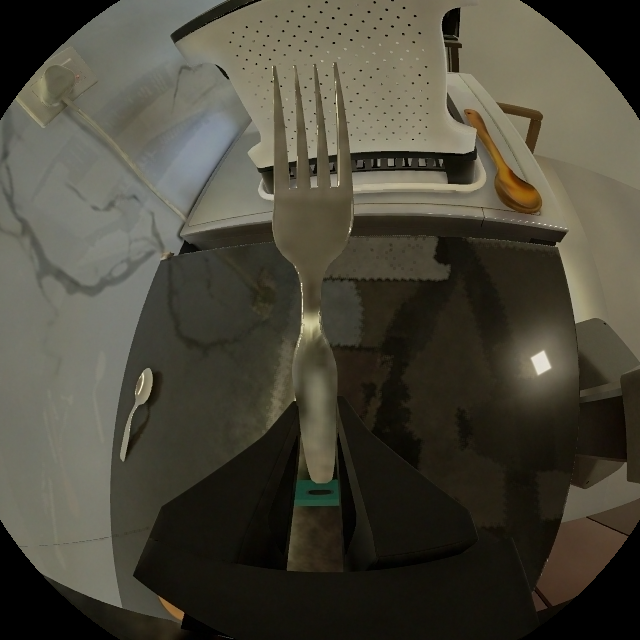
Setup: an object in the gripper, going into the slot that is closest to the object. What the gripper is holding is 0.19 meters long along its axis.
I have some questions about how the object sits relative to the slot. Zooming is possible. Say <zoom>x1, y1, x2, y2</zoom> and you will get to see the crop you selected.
<zoom>280, 410, 380, 510</zoom>
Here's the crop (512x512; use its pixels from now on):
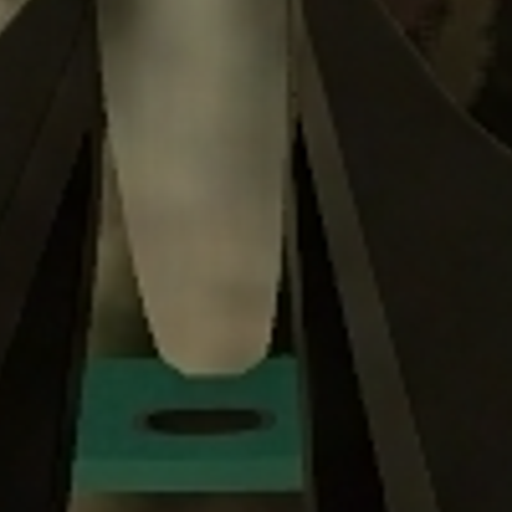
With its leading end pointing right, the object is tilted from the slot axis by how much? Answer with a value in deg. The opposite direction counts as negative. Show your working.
Leading end at (215, 373)
50 mm back along its center line: (195, 93)
If it were straight, that would be at (151, 248)
The difference has a component of 38.7 px right
At about 12.07 px/mm, that's 38.7 / 12.07 = 3.2 mm
Its rear end leans asin(3.2 / 50) = 4° that way, so its leading end points left
Answer: -4
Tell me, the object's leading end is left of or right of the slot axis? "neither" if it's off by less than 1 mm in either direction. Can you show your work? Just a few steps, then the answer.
Leading end at (215, 373), slot at (203, 421)
Gap along the axis ≈ 32.2 mm
Pushed straight in, it lands at (240, 420)
Its miss has a component of 37.3 px right
Scale that way ≈ 7.51 px/mm
Offset = 37.3 / 7.51 = 5.0 mm
Answer: Right
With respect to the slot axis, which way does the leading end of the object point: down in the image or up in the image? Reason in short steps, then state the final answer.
Leading end at (215, 373)
50 mm back along its center line: (195, 93)
If it were straight, that would be at (151, 248)
The difference has a component of 163.7 px up in the image
At about 10.95 px/mm, that's 163.7 / 10.95 = 14.9 mm
Its rear end leans asin(14.9 / 50) = 17° that way, so its leading end points down in the image
Answer: Down
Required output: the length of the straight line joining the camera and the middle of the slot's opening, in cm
19.0 cm
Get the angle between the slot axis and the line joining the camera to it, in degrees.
12°
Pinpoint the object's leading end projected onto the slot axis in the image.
(171, 375)
